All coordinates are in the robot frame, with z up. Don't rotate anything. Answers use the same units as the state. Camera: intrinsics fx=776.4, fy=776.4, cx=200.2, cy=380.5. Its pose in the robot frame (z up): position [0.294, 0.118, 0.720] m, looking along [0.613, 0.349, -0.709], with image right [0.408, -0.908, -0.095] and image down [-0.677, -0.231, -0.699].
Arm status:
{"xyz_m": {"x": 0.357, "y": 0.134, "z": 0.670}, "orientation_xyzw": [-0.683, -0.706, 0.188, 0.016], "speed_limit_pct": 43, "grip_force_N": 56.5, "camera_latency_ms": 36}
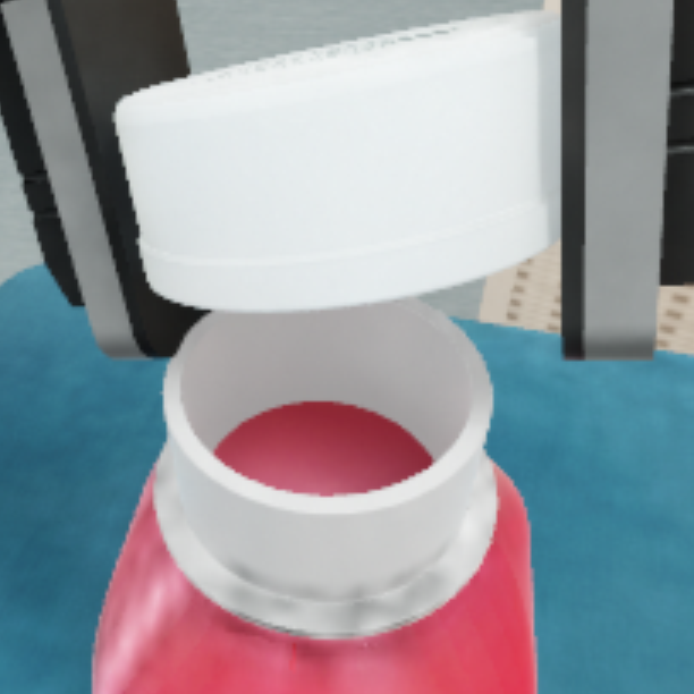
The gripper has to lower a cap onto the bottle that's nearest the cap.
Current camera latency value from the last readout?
36 ms

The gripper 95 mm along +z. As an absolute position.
{"x": 0.357, "y": 0.134, "z": 0.765}
